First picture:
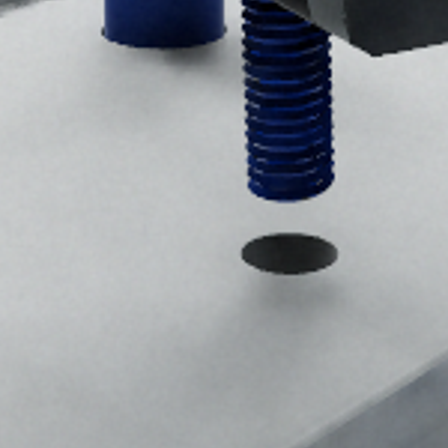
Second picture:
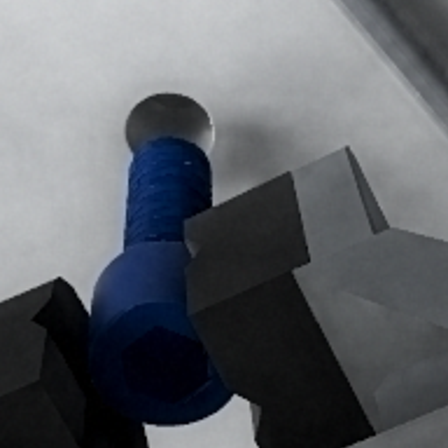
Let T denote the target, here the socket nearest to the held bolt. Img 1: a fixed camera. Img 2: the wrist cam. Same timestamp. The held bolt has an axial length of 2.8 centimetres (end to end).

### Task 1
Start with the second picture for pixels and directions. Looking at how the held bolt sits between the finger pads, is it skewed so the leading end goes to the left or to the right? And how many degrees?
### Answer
5° right
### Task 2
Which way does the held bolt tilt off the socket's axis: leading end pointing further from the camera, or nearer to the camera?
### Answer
nearer
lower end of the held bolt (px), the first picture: x=290, y=185
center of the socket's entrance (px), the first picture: x=289, y=252
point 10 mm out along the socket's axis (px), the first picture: x=290, y=152
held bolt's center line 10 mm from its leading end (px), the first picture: x=288, y=84
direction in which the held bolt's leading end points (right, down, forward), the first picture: [0.04, 0.95, 0.31]
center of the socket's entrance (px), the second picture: x=169, y=133
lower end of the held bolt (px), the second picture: x=170, y=168
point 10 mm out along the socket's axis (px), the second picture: x=162, y=184
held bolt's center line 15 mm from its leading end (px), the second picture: x=168, y=262
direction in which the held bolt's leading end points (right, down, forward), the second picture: [0.05, -0.38, 0.93]
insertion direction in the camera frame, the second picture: [0.10, -0.34, 0.94]
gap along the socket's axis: 7 mm
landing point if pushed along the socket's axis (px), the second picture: x=174, y=133
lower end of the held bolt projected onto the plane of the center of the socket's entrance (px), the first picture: x=290, y=254
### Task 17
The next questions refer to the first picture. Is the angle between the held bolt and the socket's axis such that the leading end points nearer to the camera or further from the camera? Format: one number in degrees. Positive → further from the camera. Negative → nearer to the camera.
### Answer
3
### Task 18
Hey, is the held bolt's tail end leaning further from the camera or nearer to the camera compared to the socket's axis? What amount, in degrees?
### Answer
3° nearer
